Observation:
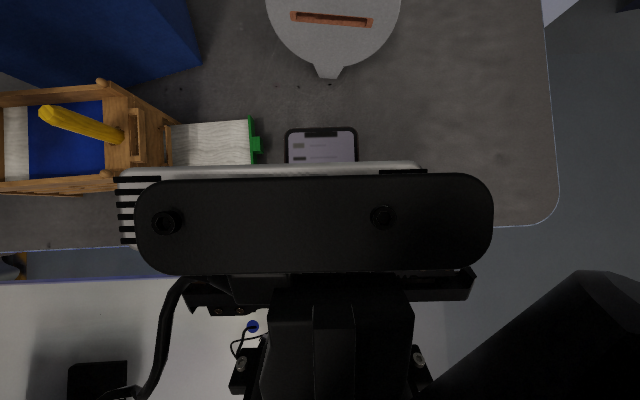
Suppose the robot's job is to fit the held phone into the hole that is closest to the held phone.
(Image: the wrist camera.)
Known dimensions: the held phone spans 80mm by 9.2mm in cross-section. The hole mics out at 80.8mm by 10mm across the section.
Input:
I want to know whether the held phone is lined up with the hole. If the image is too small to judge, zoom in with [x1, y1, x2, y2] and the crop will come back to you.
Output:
[190, 0, 460, 270]
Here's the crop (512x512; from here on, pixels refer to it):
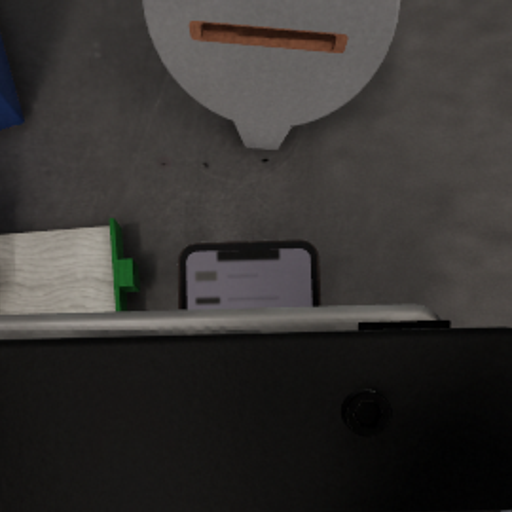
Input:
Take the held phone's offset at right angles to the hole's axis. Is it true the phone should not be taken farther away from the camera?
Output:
No
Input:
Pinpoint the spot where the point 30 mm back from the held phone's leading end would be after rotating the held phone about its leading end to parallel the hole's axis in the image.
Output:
(243, 295)
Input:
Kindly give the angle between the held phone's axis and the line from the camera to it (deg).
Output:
66 deg
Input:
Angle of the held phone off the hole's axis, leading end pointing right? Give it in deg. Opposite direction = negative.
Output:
-7
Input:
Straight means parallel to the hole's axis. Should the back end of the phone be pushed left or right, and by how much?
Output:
Left, 7°
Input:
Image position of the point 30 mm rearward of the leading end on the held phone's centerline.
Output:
(249, 295)
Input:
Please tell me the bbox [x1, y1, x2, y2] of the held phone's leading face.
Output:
[186, 238, 309, 248]
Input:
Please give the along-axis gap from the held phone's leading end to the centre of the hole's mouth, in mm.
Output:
127 mm
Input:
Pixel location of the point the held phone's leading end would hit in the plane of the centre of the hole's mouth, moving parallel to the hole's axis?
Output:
(267, 29)
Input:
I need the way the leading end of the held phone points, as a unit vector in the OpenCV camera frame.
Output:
[-0.03, -1.00, 0.05]
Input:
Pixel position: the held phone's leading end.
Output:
(247, 243)
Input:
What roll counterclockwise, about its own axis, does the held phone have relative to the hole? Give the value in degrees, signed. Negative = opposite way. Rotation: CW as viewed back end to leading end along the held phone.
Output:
1
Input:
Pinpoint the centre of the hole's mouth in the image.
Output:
(268, 37)
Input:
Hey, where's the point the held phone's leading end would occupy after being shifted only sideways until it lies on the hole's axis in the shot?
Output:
(248, 246)
